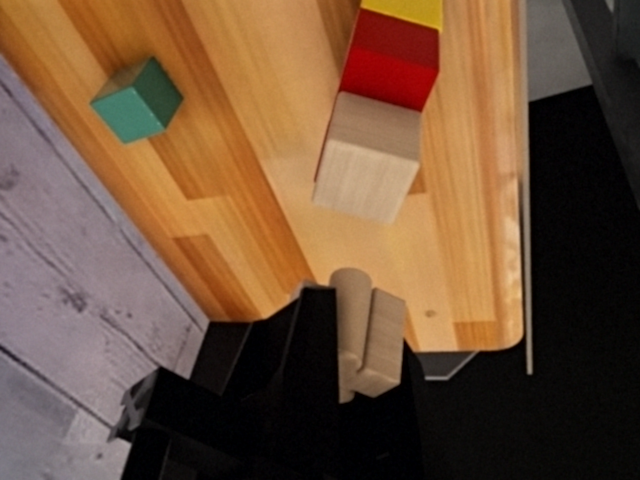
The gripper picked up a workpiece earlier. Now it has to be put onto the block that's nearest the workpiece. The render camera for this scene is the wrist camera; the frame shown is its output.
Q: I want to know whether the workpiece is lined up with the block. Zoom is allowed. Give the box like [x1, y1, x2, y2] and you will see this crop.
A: [230, 80, 560, 410]
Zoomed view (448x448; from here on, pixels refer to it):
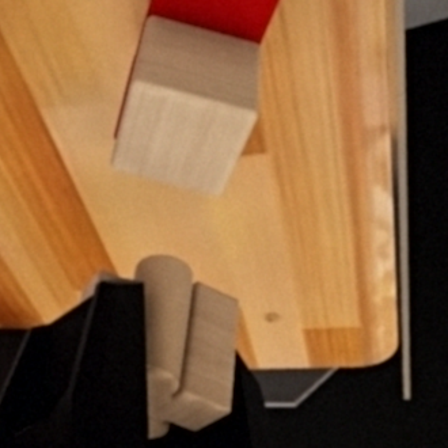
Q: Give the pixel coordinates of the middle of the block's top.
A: [179, 145]
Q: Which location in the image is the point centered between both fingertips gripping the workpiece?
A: [146, 340]
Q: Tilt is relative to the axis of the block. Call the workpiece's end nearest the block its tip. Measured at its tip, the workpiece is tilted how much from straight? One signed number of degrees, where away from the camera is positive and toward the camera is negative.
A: -1.6°
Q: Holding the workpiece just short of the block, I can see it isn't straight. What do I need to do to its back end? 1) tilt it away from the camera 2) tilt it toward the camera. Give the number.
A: 2
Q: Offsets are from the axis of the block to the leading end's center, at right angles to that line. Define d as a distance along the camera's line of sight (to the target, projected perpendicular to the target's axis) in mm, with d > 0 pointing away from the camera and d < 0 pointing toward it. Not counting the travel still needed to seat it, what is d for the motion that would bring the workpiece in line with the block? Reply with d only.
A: -13.1
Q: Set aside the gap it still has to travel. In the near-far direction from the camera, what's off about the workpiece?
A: It's too far from the camera.
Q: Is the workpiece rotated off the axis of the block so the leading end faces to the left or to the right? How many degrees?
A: right, 1.4°
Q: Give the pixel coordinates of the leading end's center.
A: [159, 294]
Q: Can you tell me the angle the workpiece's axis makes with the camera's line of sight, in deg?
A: 56.2°
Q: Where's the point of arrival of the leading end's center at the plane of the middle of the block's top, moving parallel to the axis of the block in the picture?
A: [175, 184]
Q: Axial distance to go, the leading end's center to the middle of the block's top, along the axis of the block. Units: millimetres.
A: 34.0 mm
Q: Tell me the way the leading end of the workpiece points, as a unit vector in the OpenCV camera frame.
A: [0.17, -0.75, 0.63]
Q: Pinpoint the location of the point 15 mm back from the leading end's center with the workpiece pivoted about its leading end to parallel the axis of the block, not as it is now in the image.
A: [151, 353]
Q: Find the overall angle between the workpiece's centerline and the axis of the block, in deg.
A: 2.1°
